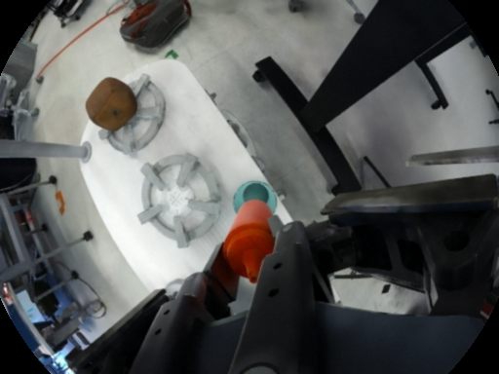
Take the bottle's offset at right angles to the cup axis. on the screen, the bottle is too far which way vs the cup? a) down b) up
a

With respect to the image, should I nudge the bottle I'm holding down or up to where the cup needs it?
up
